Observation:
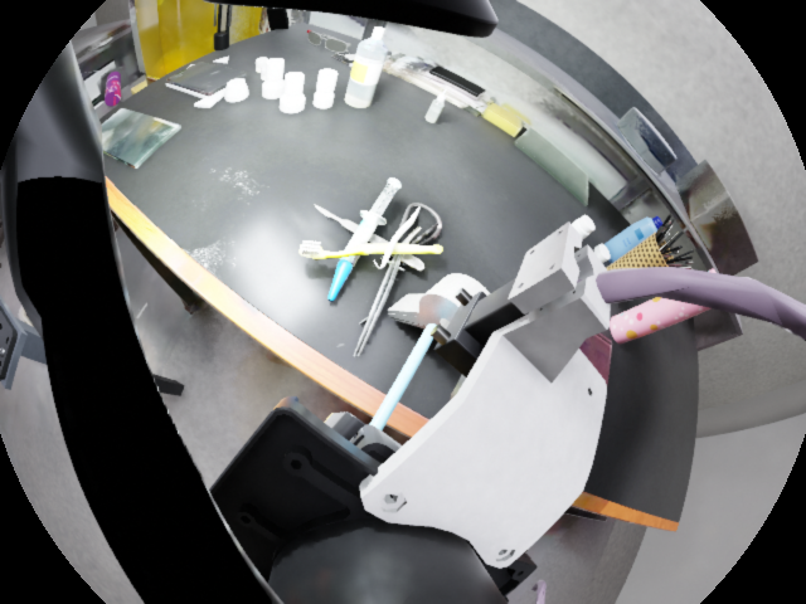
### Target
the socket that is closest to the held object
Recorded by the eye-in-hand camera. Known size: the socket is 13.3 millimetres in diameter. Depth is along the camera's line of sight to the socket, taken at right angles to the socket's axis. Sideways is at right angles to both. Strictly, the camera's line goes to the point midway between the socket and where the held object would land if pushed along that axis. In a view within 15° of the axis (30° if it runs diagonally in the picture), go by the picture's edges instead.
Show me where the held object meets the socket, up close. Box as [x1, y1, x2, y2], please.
[350, 280, 480, 410]
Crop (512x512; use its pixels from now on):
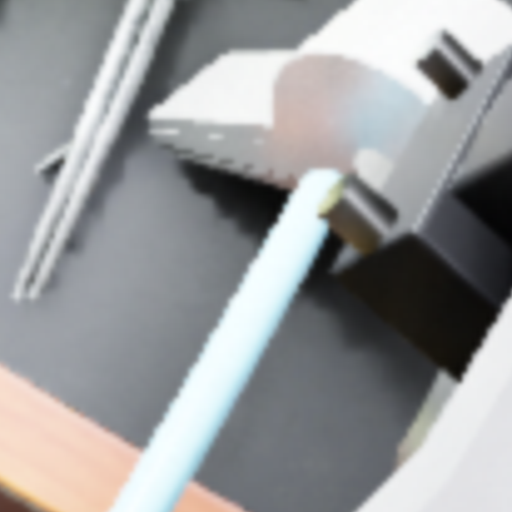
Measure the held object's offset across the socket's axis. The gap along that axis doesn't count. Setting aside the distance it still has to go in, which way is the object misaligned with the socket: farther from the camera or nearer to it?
Farther
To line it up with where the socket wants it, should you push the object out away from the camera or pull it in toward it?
Pull in
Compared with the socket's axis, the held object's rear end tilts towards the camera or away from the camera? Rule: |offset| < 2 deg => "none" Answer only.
towards
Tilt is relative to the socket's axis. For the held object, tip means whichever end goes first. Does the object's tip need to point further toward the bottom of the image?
Yes
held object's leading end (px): (327, 181)
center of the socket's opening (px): (381, 177)
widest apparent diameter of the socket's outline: 68 px
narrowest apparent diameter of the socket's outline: 35 px
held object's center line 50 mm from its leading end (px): (222, 370)
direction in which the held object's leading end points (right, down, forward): [0.42, -0.57, 0.71]
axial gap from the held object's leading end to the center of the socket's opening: 7.3 mm
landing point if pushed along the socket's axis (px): (350, 159)
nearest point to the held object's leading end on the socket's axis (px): (358, 200)
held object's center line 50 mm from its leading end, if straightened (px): (144, 348)
